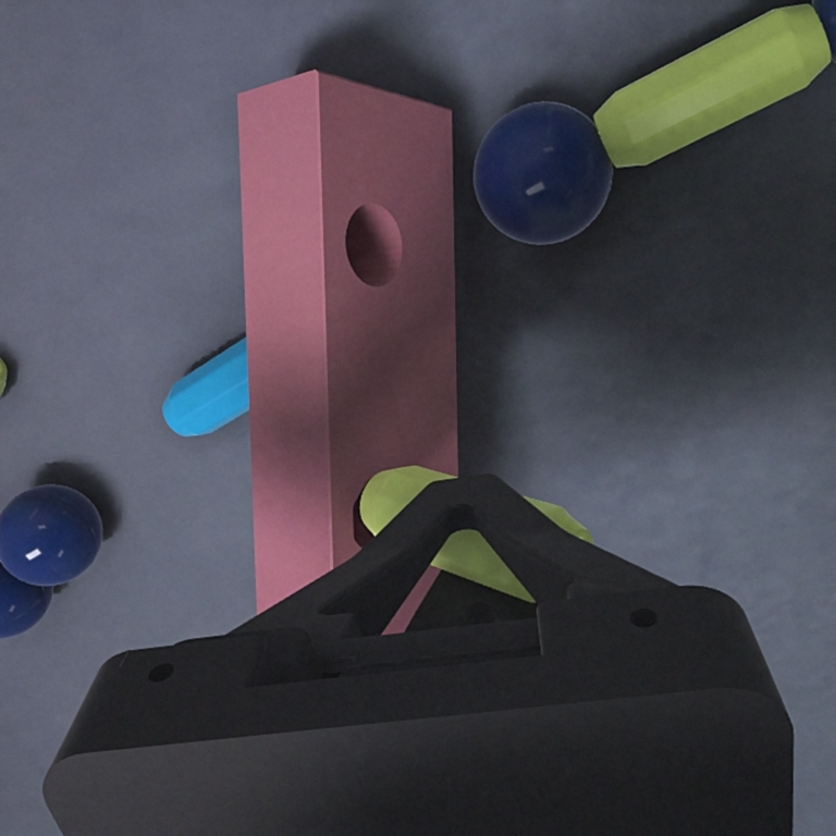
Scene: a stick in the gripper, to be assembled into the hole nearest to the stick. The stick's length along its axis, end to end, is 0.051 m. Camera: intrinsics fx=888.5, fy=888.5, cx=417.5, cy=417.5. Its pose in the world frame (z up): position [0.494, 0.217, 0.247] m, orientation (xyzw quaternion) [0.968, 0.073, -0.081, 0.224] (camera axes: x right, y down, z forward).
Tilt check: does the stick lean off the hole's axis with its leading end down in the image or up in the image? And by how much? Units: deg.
8° up

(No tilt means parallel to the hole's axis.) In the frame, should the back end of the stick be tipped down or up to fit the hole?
up

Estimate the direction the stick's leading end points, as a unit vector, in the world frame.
[-0.84, -0.21, -0.50]

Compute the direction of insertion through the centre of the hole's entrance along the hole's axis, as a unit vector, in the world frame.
[-0.83, -0.34, -0.45]

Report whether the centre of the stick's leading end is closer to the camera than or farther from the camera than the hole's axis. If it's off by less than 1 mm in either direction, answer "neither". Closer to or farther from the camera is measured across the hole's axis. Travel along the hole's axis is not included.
closer

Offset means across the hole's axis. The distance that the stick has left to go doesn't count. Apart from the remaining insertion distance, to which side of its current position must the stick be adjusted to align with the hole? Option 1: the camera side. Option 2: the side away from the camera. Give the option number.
2

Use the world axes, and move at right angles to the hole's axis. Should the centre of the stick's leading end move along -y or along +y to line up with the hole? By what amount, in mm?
6.0 mm -y

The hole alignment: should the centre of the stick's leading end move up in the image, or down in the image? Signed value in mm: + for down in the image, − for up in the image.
3.6

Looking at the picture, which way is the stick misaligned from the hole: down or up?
Up

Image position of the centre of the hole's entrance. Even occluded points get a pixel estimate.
(381, 516)

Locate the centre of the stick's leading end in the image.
(380, 500)

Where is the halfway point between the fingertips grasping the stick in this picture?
(470, 524)

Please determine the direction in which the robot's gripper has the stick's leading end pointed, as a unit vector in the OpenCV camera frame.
[-0.75, -0.18, 0.64]

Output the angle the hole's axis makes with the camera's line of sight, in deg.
48

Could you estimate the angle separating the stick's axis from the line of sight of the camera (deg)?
49

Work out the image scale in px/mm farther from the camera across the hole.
2.9

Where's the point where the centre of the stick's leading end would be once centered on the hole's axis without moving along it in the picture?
(398, 518)

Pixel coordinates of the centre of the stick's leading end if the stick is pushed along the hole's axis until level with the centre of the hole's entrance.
(363, 497)
